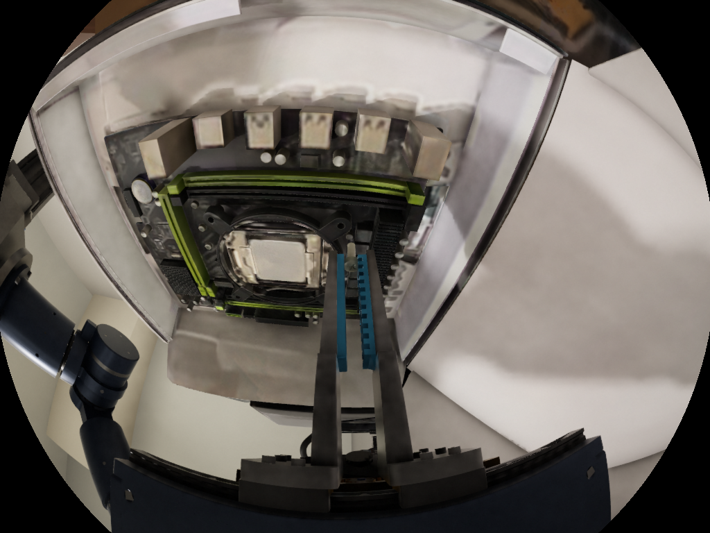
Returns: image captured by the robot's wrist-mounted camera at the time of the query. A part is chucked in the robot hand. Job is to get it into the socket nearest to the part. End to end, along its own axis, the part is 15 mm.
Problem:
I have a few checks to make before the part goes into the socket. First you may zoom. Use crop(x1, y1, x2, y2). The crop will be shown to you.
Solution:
crop(300, 200, 400, 300)
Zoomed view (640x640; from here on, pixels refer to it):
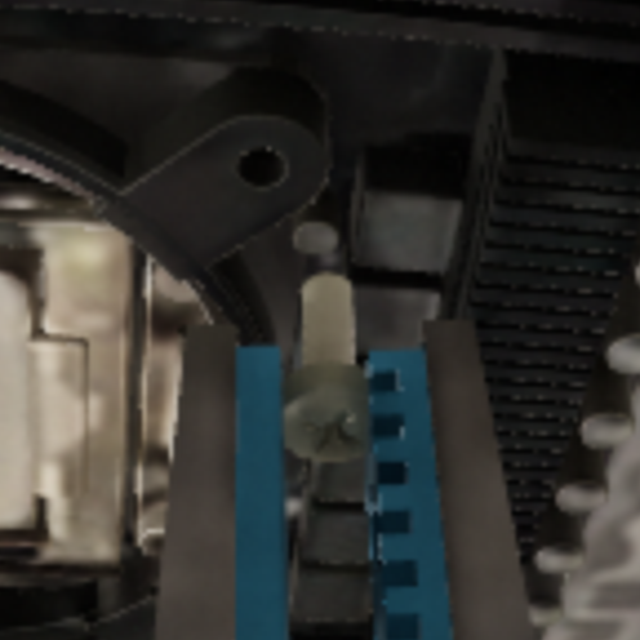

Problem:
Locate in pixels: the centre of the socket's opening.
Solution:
(261, 168)

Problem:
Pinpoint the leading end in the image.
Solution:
(326, 288)

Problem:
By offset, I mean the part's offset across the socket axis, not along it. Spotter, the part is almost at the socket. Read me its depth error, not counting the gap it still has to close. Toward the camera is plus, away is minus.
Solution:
+2.2 mm

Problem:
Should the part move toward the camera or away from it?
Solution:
away

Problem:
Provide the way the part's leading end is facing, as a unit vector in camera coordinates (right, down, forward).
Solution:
[-0.03, -0.74, 0.68]

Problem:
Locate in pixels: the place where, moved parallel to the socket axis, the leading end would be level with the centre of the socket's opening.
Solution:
(324, 148)

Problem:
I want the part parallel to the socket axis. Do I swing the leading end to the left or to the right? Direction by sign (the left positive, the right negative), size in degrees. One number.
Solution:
0

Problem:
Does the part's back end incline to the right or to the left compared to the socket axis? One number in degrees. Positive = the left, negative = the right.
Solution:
0

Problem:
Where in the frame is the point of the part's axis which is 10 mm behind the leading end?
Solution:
(329, 379)

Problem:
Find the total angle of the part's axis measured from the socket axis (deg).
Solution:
1°
